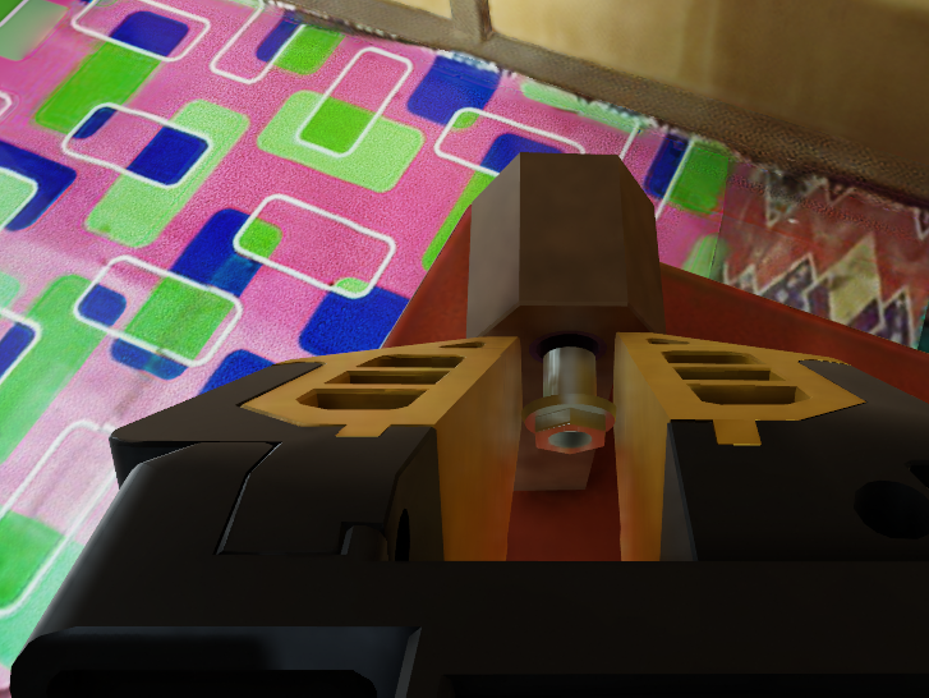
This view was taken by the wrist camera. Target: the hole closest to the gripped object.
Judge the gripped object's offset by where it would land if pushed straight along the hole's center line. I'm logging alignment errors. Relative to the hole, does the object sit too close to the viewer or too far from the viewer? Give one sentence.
It sits too close to the viewer.
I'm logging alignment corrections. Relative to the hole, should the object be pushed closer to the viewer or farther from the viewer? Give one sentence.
It should be pushed farther from the viewer.
